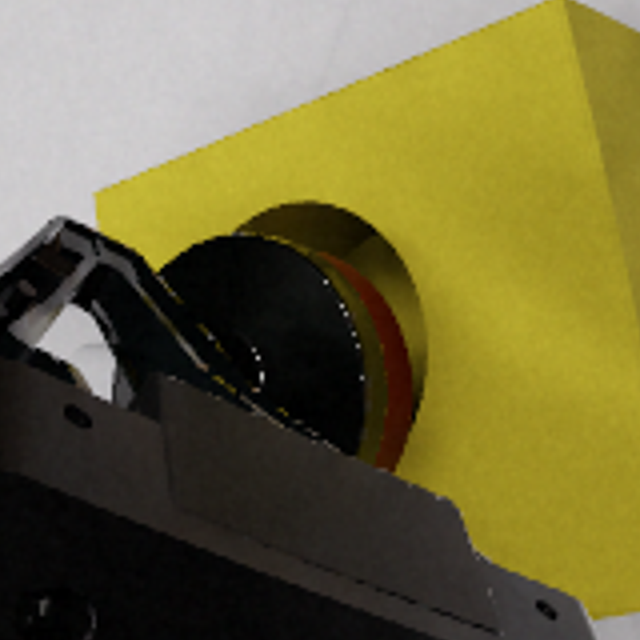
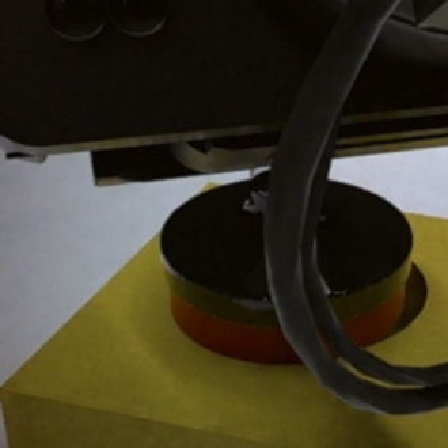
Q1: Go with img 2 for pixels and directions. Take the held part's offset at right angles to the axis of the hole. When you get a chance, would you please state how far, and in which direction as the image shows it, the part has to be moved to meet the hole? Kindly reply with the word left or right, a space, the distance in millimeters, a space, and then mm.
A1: right 4.0 mm

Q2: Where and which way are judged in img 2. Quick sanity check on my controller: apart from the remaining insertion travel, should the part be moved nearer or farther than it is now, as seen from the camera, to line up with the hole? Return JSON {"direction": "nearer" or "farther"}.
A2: {"direction": "farther"}

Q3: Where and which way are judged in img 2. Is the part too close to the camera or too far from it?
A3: Too close

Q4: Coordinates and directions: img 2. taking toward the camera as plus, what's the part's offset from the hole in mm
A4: +5.1 mm
